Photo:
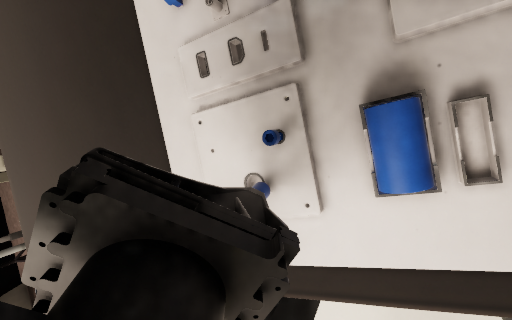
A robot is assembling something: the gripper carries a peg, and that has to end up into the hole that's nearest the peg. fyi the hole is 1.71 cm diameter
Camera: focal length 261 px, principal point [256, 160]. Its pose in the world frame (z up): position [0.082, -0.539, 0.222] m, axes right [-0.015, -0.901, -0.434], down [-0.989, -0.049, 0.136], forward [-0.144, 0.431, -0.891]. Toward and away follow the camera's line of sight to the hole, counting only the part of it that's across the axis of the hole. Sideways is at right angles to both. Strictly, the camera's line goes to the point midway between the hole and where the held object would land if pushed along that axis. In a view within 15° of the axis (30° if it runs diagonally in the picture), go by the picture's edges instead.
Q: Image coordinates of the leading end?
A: [261, 190]
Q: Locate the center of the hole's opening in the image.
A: [254, 184]
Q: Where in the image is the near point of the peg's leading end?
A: [269, 186]
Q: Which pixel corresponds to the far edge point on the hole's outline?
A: [247, 188]
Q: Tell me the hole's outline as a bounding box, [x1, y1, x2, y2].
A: [246, 174, 262, 193]
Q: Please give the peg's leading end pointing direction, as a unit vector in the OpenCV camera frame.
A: [0.32, -0.21, 0.92]
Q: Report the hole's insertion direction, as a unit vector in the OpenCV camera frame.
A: [0.43, -0.14, 0.89]
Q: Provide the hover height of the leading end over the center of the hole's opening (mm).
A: 6 mm
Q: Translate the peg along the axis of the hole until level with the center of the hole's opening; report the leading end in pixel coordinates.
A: [264, 188]
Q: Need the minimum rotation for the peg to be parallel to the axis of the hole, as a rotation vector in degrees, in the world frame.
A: [-7, 4, 0]
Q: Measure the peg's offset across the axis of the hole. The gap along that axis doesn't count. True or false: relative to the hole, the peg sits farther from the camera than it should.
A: False
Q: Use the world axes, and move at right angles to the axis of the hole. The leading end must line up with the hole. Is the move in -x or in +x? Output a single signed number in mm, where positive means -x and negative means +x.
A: -3
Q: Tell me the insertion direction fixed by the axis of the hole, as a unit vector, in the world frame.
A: [0.00, 0.00, -1.00]
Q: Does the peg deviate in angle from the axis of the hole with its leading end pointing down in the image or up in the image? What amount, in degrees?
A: Can't tell exactly from this view: somewhere between 12 degrees up and 15 degrees down. A closer look or another angle would help.
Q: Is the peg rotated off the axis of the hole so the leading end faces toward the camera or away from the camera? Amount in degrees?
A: Can't tell exactly from this view: somewhere between 0 degrees and 27 degrees away. A closer look or another angle would help.
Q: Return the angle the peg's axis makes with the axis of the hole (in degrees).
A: 8 degrees
